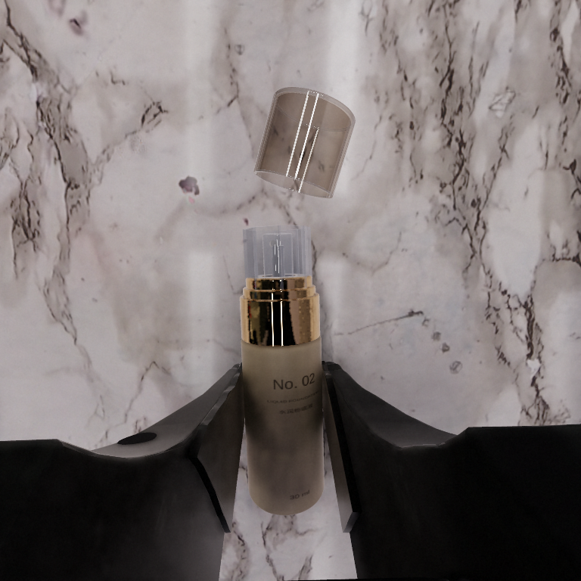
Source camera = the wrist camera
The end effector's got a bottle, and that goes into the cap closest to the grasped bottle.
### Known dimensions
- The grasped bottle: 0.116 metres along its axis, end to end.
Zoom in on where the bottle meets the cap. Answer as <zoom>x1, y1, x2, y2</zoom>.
<zoom>80, 70, 430, 420</zoom>
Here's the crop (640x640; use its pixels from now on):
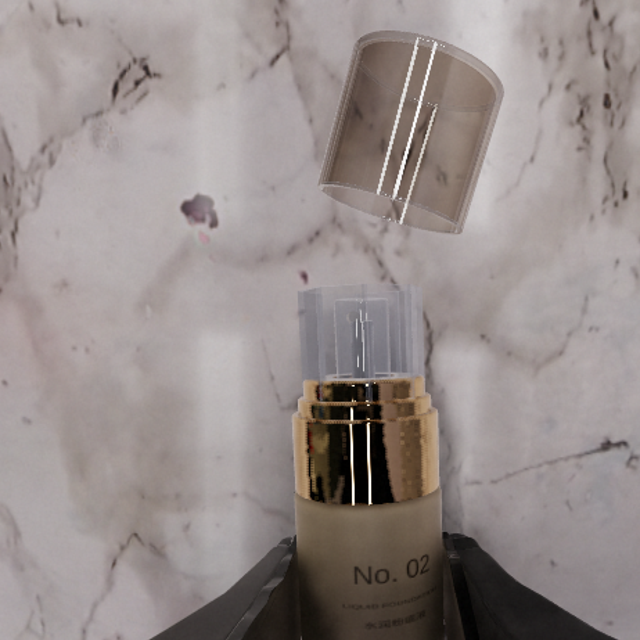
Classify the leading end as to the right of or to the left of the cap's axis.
left
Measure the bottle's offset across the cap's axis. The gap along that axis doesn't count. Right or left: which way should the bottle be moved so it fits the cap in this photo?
right
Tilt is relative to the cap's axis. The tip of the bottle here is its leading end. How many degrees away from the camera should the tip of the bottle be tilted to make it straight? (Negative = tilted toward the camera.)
-4°
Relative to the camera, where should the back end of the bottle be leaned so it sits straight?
Away from the camera
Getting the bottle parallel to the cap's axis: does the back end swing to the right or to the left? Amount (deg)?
18° left
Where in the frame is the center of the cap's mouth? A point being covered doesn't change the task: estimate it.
[389, 211]
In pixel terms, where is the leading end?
[360, 289]
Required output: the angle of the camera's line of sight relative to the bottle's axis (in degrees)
85
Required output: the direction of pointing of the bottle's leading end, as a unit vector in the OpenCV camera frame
[-0.03, -0.99, -0.11]
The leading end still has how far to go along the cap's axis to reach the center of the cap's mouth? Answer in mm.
18 mm
